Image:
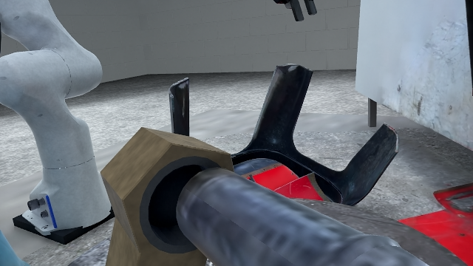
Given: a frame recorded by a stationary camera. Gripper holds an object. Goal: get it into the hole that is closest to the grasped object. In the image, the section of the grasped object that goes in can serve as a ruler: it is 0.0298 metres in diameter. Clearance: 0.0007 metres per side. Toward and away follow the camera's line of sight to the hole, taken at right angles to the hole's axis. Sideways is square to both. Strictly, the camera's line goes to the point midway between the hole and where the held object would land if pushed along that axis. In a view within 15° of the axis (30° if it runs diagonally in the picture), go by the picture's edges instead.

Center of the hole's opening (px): (188, 205)
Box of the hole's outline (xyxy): [148, 164, 225, 245]
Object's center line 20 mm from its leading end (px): (239, 224)
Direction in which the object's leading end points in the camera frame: [-0.51, -0.14, 0.85]
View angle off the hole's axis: 32.6 degrees
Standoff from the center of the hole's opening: 1 mm
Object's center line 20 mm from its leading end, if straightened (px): (240, 226)
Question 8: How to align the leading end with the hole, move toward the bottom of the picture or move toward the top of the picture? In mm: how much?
5 mm down
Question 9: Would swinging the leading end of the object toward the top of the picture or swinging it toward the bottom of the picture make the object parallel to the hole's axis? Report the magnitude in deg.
1.0 degrees up
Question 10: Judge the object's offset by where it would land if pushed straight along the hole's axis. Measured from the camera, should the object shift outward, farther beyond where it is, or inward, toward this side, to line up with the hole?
Inward
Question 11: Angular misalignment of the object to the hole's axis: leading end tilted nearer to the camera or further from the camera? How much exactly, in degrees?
2.4 degrees further
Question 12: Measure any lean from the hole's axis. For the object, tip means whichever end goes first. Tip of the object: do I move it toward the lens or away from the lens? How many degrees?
Toward the lens, 2.4°
